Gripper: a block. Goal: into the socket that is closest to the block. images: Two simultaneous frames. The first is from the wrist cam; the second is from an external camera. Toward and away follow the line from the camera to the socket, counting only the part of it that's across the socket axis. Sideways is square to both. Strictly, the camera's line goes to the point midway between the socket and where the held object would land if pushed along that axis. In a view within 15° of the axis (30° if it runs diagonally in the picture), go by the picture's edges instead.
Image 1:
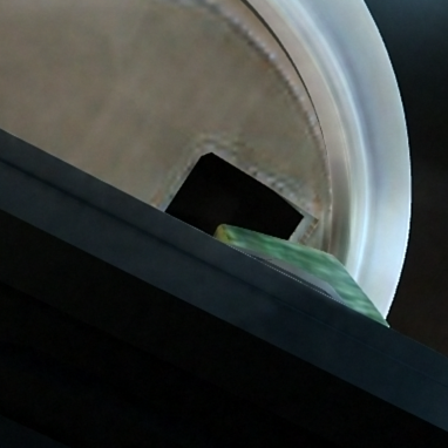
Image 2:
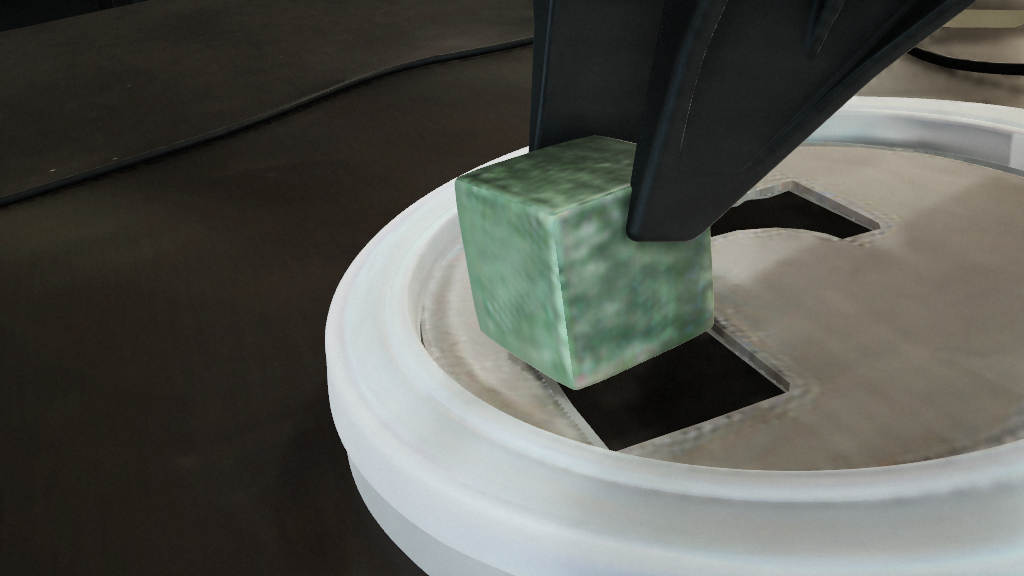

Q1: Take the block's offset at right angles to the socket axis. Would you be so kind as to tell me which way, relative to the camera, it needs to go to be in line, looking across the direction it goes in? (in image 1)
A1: Toward the camera

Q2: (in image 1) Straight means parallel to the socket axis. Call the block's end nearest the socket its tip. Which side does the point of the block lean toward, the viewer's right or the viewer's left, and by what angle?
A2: The viewer's right, 3.4°

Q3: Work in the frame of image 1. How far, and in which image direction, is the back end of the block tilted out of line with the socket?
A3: 3.4° to the left

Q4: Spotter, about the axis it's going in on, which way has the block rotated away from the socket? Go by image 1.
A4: Counterclockwise

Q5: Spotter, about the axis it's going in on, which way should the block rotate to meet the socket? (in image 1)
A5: Clockwise
